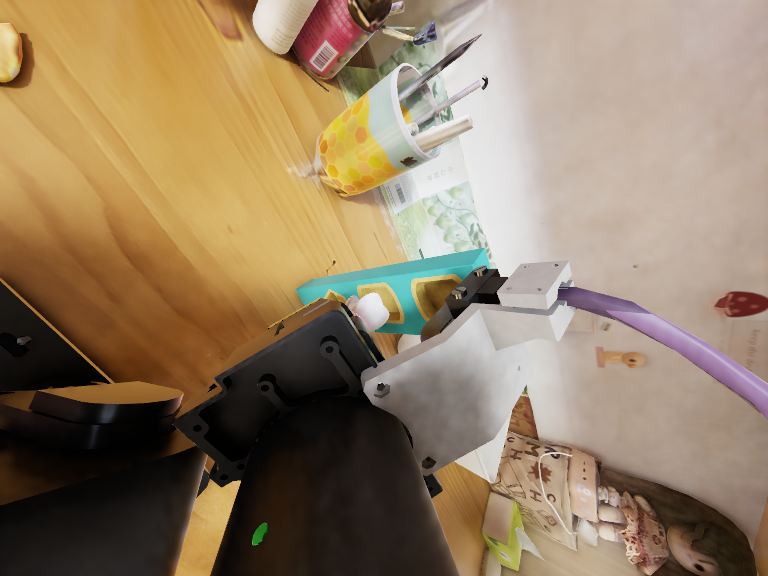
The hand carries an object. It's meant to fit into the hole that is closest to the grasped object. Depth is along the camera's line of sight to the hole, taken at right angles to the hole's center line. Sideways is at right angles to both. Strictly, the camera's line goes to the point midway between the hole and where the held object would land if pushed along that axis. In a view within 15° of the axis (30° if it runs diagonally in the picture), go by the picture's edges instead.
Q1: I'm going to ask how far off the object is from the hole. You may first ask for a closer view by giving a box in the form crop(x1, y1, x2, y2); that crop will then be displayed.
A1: crop(350, 230, 450, 330)
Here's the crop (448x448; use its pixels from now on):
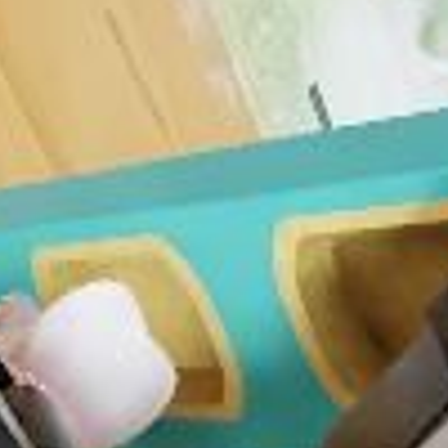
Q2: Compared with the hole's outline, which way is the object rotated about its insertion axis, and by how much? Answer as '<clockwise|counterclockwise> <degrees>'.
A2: counterclockwise 4.8
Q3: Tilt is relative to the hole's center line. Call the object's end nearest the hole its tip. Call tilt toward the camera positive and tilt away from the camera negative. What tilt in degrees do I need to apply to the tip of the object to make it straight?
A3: -4.9°
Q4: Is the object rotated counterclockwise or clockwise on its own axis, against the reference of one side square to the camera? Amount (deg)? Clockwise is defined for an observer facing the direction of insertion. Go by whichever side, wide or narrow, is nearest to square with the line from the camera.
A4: 23.6° clockwise
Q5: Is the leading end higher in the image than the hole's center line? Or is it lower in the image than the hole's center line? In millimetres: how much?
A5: 4.1 mm higher
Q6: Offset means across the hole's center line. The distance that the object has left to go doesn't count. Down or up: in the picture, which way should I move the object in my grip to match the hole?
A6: down
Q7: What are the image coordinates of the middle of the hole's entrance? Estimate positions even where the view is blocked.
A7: (134,332)
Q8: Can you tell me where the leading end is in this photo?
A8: (100,334)
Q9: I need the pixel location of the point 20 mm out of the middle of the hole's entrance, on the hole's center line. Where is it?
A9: (70,395)
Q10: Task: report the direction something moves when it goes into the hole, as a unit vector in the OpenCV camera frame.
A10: [0.55, -0.50, 0.67]
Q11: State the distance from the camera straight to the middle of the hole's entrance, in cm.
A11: 20.2 cm
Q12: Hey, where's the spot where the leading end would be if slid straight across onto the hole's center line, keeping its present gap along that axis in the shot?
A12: (119,346)
